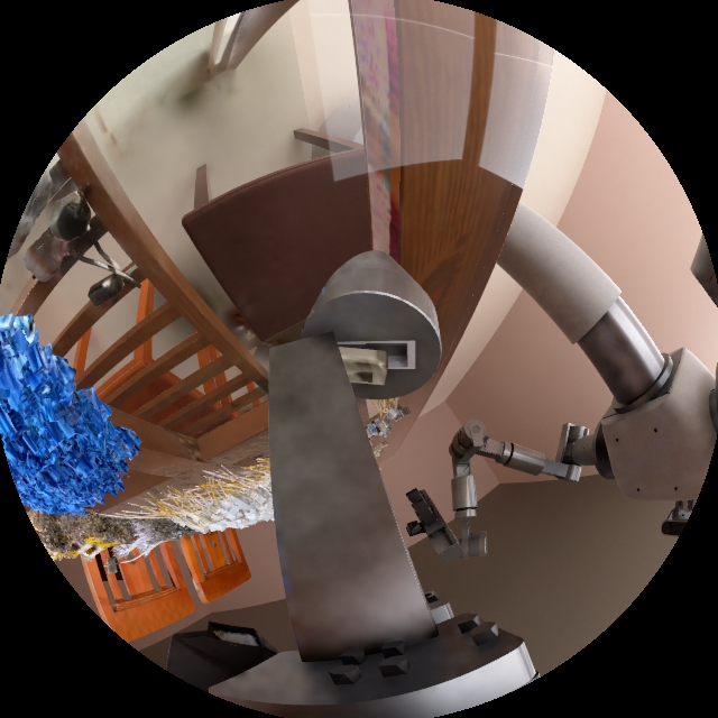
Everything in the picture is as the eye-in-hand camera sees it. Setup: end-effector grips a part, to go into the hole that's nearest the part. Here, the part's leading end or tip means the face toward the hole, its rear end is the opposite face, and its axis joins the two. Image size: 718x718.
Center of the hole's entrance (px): [369, 355]
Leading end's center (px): [349, 358]
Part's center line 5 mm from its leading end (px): [348, 367]
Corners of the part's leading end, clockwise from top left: [313, 344], [388, 351], [384, 371], [315, 364]
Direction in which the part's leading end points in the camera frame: [0.07, -0.69, 0.72]
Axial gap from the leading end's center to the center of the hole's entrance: 1.4 mm
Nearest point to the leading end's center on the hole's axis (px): [368, 358]
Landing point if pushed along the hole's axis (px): [350, 355]
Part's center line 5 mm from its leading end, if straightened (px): [347, 367]
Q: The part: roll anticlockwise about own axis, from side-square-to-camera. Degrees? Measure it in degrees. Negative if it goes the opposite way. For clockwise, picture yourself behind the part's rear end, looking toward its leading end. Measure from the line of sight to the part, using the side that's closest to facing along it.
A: 4
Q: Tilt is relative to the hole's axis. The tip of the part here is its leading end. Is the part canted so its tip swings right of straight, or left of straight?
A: Left
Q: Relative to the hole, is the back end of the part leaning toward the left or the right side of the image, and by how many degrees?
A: Toward the right side, 4 degrees
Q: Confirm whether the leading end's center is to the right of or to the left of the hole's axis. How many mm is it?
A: Left, 7.1 mm
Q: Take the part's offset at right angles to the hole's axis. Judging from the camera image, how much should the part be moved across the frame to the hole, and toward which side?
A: 7.1 mm toward the right
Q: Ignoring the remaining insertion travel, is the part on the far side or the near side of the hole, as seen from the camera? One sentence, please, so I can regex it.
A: It is on the far side.
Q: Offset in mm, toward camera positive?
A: -2.1 mm
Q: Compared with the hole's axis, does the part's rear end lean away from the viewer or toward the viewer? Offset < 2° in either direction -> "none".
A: none
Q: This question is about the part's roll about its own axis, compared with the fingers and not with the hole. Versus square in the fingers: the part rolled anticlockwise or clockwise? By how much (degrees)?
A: Clockwise, 10°
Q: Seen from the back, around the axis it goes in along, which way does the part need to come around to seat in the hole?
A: Counterclockwise
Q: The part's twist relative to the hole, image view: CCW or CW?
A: CW
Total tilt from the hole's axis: 4°
